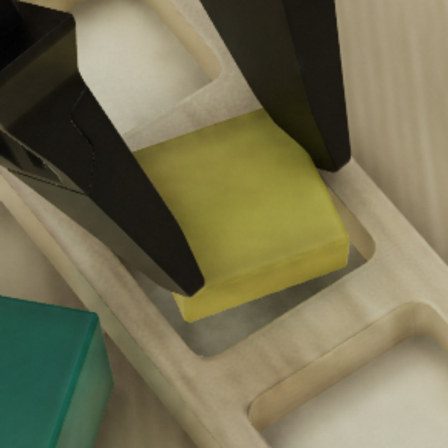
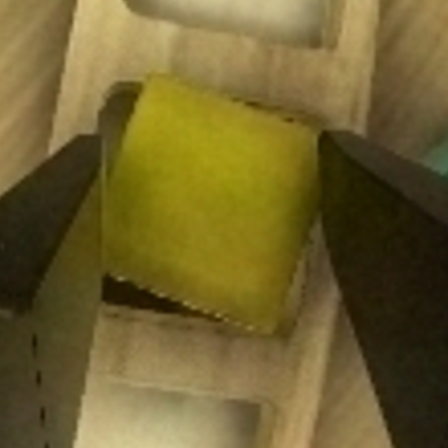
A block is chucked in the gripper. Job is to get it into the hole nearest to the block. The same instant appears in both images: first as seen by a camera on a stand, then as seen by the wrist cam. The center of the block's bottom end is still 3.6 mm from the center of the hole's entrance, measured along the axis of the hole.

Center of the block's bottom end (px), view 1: (234, 225)
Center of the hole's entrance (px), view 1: (233, 234)
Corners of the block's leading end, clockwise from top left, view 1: (121, 183), (281, 128), (349, 268), (185, 326)
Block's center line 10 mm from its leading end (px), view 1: (236, 198)
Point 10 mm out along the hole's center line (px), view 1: (228, 203)
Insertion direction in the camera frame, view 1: [0.03, 0.57, 0.82]
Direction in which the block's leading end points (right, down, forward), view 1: [-0.09, 0.51, 0.86]
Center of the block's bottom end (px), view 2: (204, 207)
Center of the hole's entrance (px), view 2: (201, 211)
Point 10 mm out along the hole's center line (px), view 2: (209, 213)
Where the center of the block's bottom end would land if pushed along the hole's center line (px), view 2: (201, 207)
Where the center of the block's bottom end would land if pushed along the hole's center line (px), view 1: (236, 236)
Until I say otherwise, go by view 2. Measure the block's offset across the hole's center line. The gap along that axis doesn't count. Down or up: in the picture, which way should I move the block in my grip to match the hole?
down
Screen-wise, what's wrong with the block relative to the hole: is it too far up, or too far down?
It's too far up on the screen.
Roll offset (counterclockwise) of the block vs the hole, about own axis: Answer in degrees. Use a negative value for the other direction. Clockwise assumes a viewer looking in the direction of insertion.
-12
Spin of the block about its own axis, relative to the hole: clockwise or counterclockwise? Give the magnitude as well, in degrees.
Clockwise, 12 degrees
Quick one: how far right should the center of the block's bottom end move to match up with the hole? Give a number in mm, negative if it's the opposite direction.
0.0
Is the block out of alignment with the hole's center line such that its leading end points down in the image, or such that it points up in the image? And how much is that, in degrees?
Down, 8 degrees
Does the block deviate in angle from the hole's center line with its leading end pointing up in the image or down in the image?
Down
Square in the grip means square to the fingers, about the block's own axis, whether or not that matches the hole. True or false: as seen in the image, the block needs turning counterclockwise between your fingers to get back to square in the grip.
True
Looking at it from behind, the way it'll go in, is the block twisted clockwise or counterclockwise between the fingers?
clockwise
